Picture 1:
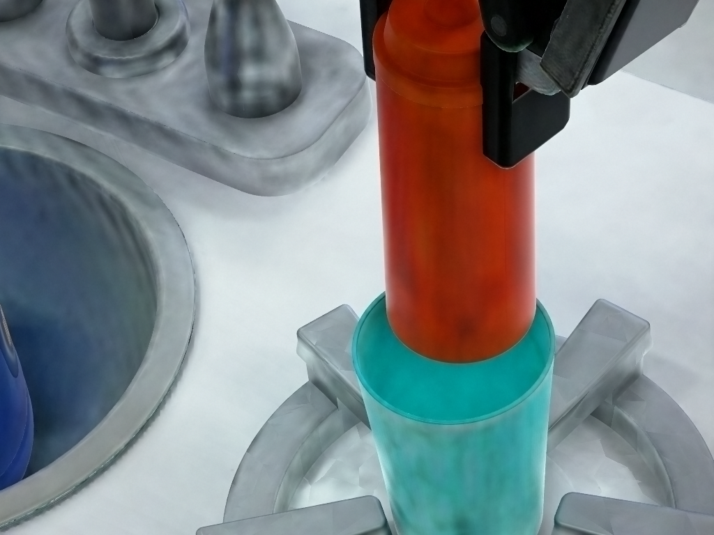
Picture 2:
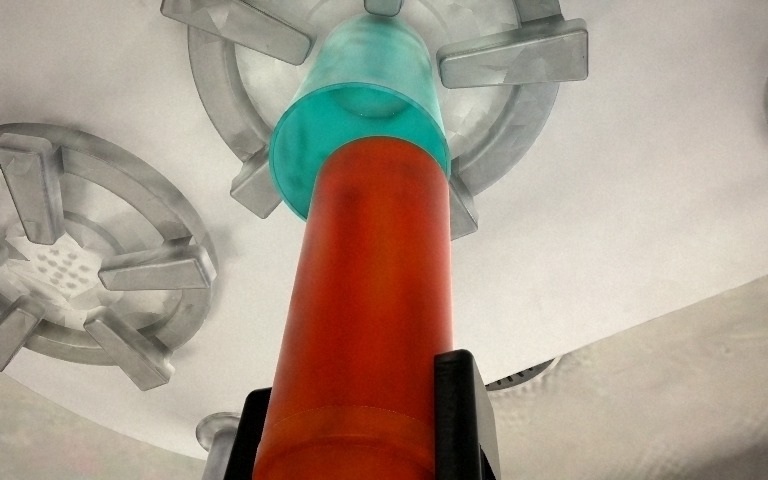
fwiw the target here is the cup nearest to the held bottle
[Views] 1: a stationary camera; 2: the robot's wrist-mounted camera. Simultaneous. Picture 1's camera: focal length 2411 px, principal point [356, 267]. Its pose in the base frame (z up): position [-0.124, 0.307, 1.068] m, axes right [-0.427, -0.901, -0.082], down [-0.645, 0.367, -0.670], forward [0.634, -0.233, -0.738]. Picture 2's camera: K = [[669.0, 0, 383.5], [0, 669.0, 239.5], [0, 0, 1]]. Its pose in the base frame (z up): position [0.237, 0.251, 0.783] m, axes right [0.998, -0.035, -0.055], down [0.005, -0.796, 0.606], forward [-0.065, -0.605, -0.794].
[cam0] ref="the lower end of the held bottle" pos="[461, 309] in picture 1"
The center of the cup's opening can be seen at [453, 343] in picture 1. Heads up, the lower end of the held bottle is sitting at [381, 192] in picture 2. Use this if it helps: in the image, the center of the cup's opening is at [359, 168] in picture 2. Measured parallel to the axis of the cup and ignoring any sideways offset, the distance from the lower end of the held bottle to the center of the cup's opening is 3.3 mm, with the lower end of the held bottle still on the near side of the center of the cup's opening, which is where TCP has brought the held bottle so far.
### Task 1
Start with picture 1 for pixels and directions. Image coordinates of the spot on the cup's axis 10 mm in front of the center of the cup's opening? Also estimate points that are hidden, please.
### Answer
[450, 316]

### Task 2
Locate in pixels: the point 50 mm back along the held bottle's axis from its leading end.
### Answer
[453, 162]

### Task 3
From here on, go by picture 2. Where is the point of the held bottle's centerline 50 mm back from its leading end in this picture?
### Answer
[367, 326]

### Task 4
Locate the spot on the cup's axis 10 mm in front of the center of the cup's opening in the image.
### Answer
[355, 188]

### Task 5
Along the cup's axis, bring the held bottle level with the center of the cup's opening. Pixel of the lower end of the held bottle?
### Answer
[382, 185]

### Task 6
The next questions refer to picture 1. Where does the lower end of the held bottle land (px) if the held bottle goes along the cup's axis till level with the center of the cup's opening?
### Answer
[461, 318]

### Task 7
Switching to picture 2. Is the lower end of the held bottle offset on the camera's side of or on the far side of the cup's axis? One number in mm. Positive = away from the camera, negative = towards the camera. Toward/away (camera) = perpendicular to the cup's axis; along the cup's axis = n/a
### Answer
+4

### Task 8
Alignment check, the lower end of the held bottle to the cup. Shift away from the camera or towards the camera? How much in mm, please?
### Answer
Towards, 4 mm

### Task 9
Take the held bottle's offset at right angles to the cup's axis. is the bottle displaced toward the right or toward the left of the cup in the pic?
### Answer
toward the right

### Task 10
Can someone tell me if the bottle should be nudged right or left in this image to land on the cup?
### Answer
It should be nudged left.

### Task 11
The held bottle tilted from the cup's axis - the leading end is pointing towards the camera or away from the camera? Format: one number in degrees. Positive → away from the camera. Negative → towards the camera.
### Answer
-1

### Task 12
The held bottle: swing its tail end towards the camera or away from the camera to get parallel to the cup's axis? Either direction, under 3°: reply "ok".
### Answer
ok
